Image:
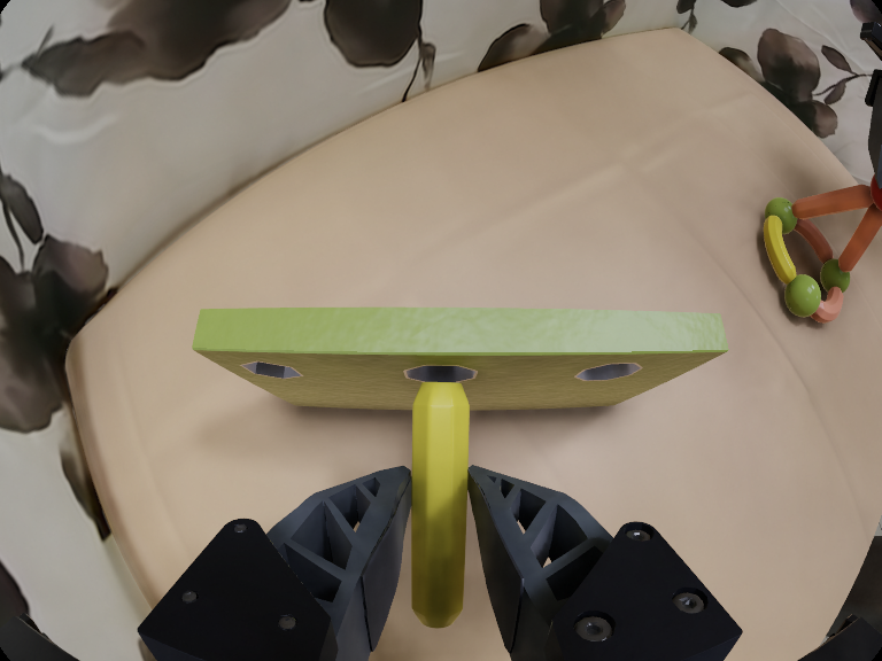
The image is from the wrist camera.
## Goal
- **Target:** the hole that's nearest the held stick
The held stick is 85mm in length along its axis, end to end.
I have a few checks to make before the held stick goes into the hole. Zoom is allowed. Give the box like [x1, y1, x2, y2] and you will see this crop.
[340, 340, 600, 600]
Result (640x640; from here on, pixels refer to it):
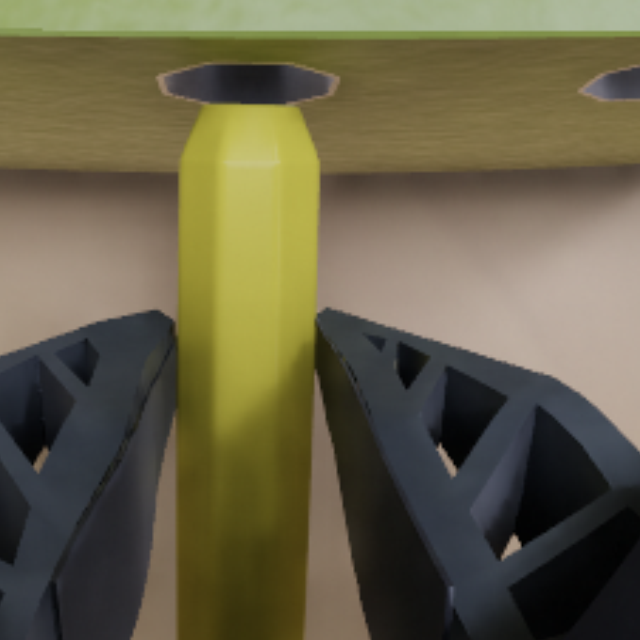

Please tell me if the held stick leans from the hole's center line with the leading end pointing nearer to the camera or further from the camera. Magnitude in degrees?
nearer, 12°

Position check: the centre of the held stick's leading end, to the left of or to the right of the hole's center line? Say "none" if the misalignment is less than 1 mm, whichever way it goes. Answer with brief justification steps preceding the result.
Leading end at [250, 104], hole at [248, 86]
Gap along the axis ≈ 3.0 mm
Pushed straight in, it lands at [250, 82]
Its miss has a component of 2.3 px to the right
Scale that way ≈ 7.75 px/mm
Offset = 2.3 / 7.75 = 0.3 mm
Final answer: none

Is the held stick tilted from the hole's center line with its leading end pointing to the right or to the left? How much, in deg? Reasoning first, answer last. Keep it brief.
Leading end at [250, 104]
50 mm back along its center line: [242, 476]
If it were straight, that would be at [249, 499]
The difference has a component of 6.3 px to the left
At about 7.98 px/mm, that's 6.3 / 7.98 = 0.8 mm
Its tail end leans asin(0.8 / 50) = 1° that way, so its leading end points to the right
Final answer: right, 1°

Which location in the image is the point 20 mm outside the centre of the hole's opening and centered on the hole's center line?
[247, 238]

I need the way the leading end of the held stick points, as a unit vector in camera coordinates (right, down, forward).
[0.02, -0.99, 0.16]
